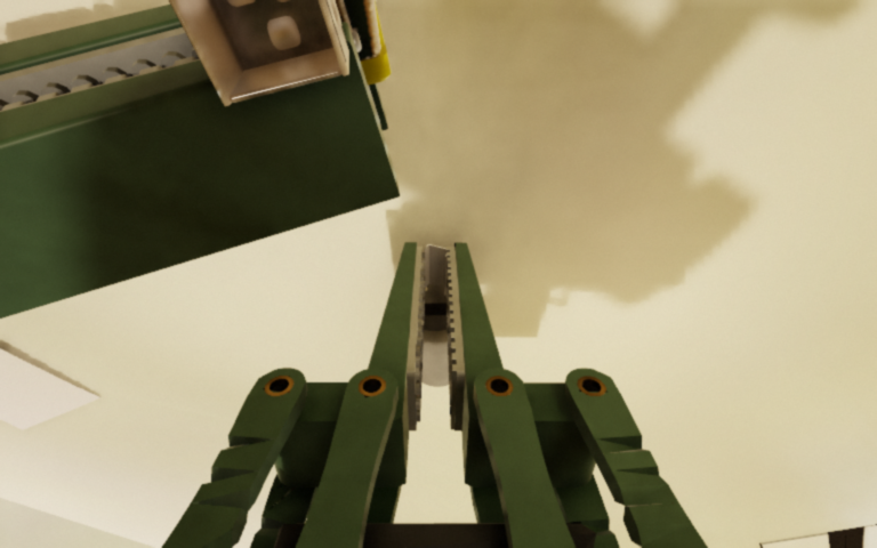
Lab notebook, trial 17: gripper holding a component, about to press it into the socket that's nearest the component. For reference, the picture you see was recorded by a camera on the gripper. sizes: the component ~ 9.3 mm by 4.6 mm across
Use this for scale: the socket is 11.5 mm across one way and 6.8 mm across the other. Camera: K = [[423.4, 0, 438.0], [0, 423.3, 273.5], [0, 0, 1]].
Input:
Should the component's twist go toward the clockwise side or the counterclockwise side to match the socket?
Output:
counterclockwise
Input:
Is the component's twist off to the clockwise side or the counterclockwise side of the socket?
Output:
clockwise
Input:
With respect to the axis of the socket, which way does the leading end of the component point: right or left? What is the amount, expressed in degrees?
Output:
left, 2°
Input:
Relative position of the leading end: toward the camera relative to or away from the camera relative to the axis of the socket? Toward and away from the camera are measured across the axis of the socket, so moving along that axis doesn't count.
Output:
away
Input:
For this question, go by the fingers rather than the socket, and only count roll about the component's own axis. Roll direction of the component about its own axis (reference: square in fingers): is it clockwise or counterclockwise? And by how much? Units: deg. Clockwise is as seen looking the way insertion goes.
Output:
clockwise, 23°
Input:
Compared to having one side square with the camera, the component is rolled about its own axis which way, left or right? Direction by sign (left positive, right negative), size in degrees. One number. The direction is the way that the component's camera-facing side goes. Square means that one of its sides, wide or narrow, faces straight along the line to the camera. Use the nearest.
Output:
23
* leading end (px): (436, 288)
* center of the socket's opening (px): (435, 309)
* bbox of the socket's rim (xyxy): [420, 302, 450, 315]
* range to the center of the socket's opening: 16.8 cm
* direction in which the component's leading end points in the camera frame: [-0.01, 0.77, 0.63]
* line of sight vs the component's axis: 49°
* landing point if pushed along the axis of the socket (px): (436, 294)
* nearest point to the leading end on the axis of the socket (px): (435, 303)
